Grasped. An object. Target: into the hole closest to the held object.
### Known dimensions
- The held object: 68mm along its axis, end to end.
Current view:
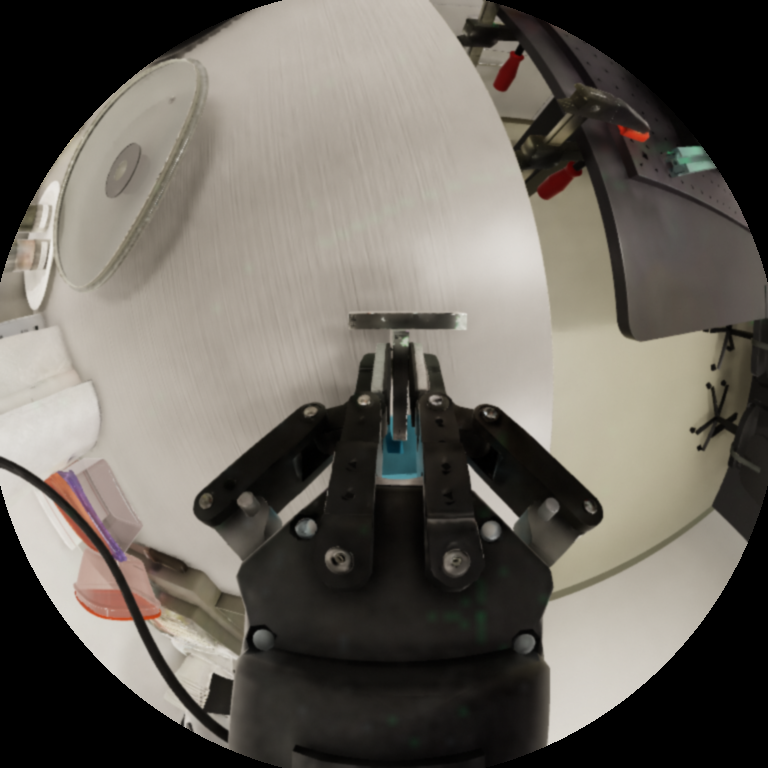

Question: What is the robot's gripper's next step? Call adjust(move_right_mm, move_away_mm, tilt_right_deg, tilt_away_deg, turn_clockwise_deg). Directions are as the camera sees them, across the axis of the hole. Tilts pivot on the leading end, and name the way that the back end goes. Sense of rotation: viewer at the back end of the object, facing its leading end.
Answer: adjust(-2.3, 0.2, 1, -23, 0)
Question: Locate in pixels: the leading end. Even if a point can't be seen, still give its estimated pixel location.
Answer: (398, 435)
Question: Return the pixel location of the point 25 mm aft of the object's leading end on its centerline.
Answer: (398, 393)
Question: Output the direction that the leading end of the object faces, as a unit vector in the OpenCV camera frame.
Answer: [0.01, 0.95, 0.31]
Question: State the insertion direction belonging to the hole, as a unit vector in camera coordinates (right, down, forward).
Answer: [0.02, 0.75, 0.66]
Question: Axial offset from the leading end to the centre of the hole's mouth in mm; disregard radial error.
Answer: 7.5 mm
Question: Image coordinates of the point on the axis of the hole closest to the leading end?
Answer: (394, 434)
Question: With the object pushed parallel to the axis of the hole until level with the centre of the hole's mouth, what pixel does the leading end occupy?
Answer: (398, 443)
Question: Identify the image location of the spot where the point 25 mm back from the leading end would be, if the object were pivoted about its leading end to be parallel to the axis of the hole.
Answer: (399, 404)
